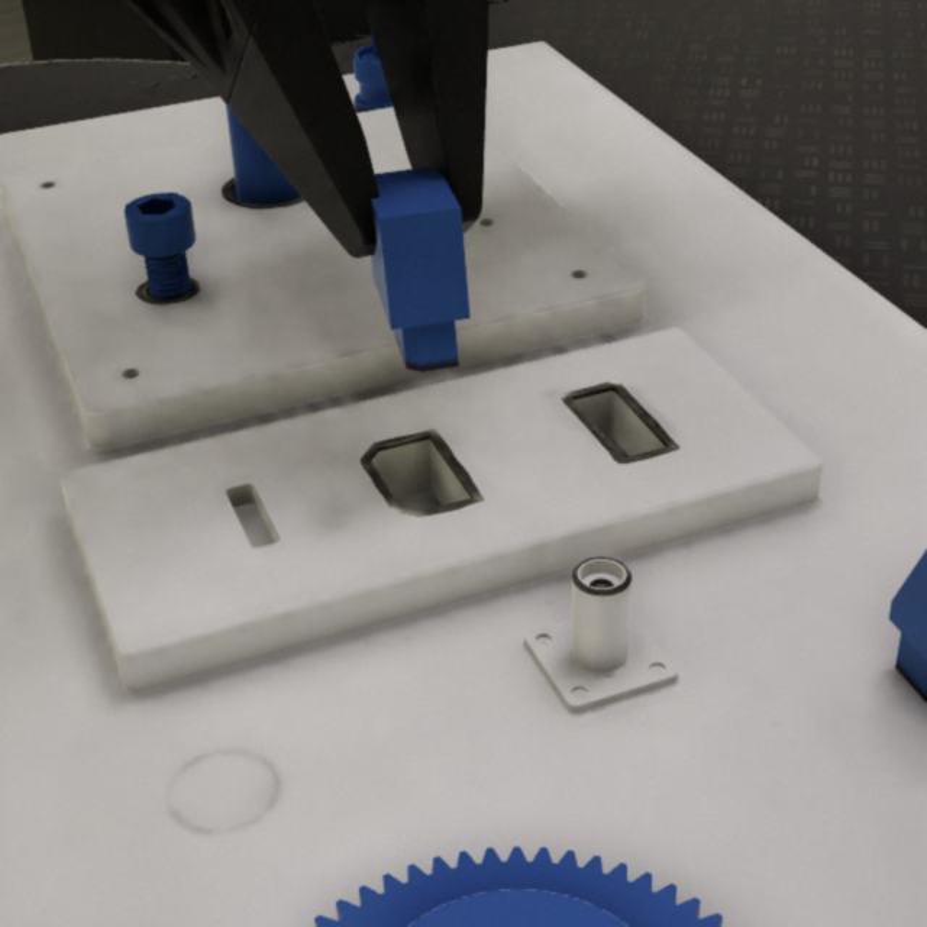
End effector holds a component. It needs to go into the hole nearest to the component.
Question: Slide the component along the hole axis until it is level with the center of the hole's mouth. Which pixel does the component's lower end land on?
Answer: [430, 457]

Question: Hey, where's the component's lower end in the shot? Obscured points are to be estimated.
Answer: [425, 348]

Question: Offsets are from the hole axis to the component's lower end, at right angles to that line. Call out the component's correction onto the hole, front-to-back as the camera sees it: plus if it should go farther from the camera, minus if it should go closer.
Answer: -4.5 mm

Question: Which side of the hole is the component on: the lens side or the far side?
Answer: the far side

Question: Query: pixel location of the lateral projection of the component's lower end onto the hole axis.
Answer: [411, 364]

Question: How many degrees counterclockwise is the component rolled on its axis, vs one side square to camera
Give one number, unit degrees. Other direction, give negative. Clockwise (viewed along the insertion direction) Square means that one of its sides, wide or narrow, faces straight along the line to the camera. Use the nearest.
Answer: 7

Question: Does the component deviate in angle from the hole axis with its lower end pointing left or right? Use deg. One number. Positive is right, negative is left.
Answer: 3

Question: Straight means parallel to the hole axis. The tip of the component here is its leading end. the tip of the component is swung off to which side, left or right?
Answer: right

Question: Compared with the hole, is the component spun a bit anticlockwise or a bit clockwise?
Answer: clockwise

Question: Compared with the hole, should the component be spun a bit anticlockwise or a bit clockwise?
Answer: anticlockwise

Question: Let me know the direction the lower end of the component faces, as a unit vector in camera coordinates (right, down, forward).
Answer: [0.08, 0.88, 0.48]

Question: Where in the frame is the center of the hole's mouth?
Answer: [417, 473]

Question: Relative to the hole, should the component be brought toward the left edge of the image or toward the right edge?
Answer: It should be brought toward the left edge.

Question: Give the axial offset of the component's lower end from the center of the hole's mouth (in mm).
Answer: 20.9 mm

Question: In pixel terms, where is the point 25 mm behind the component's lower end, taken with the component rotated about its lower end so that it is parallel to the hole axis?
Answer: [417, 204]

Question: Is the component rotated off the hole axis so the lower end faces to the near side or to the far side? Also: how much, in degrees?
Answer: Near side, 6°

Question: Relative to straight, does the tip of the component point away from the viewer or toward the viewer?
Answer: toward

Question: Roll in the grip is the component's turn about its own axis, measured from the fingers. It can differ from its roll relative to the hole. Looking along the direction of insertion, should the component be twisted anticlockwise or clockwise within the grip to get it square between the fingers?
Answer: anticlockwise
